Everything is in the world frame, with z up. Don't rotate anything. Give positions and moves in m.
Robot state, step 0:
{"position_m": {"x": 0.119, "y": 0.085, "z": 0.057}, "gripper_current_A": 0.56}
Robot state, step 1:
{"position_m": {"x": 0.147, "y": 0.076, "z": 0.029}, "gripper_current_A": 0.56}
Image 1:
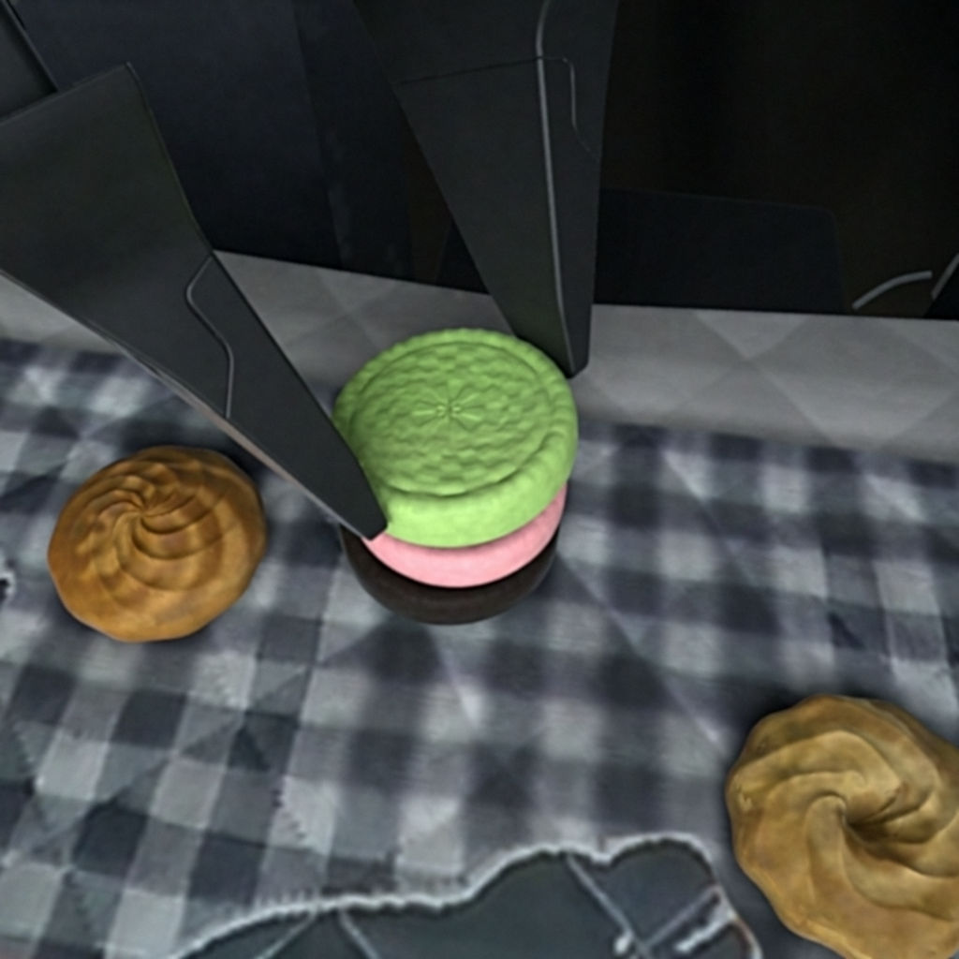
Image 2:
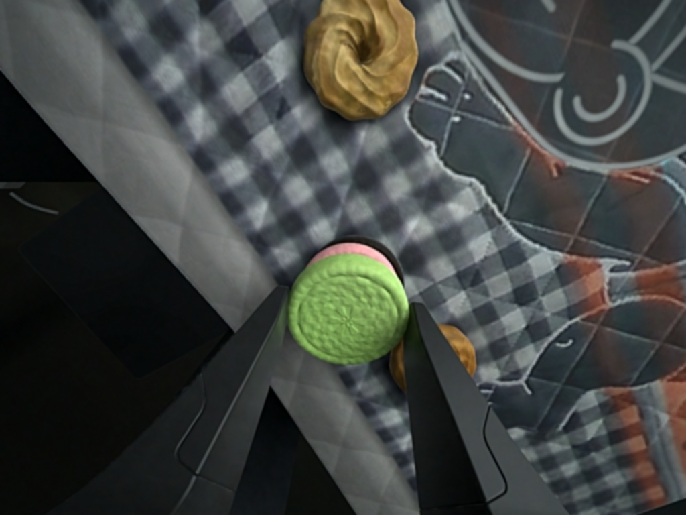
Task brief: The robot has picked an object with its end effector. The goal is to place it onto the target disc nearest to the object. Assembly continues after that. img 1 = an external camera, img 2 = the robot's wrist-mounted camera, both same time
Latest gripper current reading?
0.56 A
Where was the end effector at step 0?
{"x": 0.119, "y": 0.085, "z": 0.057}
